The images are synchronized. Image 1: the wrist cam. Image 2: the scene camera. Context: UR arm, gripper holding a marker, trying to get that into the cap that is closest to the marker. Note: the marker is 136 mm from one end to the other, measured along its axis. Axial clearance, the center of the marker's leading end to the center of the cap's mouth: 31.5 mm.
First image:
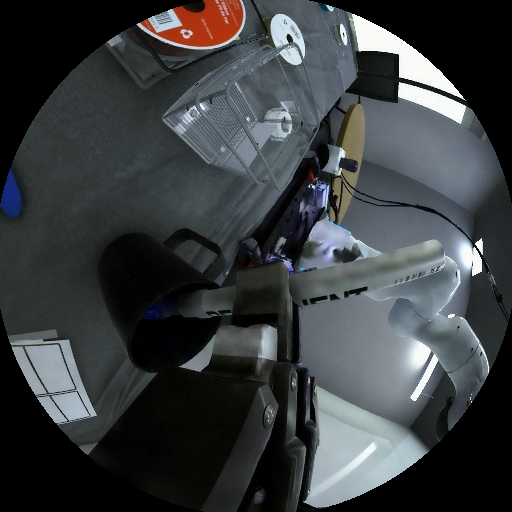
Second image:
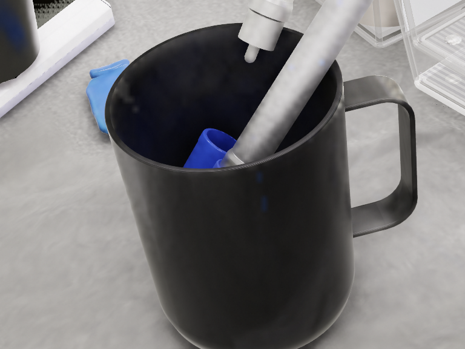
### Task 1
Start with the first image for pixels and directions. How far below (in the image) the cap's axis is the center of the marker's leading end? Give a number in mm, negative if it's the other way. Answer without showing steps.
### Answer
+5.1
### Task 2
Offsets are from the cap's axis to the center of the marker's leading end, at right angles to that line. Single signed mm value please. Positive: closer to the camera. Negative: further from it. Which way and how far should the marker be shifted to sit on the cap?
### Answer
-5.8
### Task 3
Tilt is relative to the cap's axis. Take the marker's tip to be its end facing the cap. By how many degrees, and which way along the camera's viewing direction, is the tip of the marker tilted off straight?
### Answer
11° away from the camera
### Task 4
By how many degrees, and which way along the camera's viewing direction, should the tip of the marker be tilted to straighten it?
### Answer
11° toward the camera
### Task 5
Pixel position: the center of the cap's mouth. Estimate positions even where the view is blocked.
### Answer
[148, 300]
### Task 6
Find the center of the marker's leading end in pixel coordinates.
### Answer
[177, 306]
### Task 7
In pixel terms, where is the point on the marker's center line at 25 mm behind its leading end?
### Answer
[209, 303]
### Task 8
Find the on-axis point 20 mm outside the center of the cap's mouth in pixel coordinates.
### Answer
[168, 298]
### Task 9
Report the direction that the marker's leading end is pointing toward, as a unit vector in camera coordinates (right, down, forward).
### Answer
[-0.90, 0.22, 0.37]
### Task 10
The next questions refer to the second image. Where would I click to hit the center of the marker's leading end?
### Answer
[248, 62]
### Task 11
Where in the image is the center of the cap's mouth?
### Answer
[224, 142]
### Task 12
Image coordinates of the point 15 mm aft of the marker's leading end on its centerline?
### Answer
[263, 23]
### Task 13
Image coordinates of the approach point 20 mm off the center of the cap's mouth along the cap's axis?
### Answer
[250, 98]
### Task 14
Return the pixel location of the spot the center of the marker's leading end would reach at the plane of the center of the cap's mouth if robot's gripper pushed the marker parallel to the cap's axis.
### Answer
[206, 132]
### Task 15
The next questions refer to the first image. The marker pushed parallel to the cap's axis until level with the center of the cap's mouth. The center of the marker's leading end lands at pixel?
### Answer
[143, 307]
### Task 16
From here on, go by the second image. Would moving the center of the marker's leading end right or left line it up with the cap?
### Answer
Right
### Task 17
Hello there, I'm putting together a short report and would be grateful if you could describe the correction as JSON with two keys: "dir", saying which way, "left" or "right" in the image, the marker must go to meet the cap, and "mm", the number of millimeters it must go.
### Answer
{"dir": "right", "mm": 7.6}
